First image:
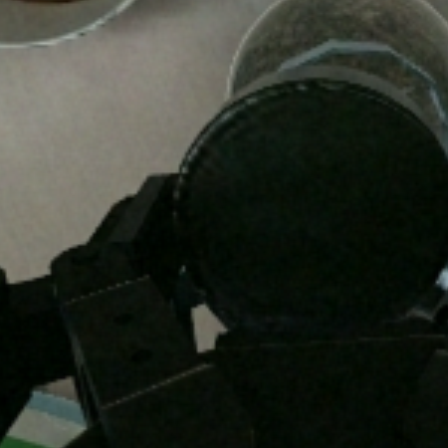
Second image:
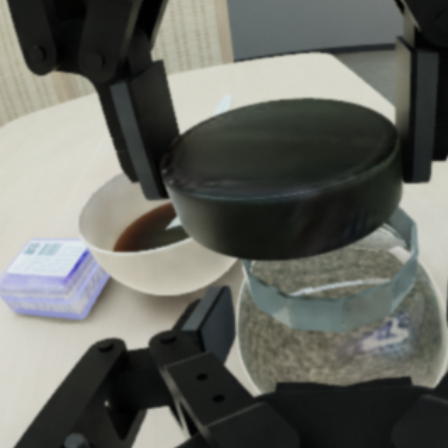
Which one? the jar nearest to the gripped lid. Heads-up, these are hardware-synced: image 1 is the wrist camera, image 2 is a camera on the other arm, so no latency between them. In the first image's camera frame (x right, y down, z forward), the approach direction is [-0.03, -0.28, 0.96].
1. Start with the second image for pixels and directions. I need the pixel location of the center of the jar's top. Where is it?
[327, 234]

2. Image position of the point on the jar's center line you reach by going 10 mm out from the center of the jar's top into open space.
[325, 209]

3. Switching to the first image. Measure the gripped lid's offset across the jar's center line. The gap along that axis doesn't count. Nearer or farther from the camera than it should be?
farther

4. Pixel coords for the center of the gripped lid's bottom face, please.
[319, 192]

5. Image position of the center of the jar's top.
[352, 152]

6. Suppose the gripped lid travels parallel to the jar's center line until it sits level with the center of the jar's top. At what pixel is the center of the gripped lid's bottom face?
[316, 164]

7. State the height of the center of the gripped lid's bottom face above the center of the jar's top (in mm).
21

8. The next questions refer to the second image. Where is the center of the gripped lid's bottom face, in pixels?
[288, 186]

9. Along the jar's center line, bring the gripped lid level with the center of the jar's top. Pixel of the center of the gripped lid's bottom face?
[296, 241]

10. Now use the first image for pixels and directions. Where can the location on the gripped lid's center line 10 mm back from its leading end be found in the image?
[320, 208]

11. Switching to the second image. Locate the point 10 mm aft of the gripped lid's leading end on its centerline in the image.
[285, 156]

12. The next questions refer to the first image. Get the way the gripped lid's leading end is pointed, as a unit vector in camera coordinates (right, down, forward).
[-0.03, -0.28, 0.96]

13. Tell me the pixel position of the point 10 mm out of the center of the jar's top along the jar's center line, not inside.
[355, 164]

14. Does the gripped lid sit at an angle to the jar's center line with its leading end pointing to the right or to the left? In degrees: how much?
0.3° right

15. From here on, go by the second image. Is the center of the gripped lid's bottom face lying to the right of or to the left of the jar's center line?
left
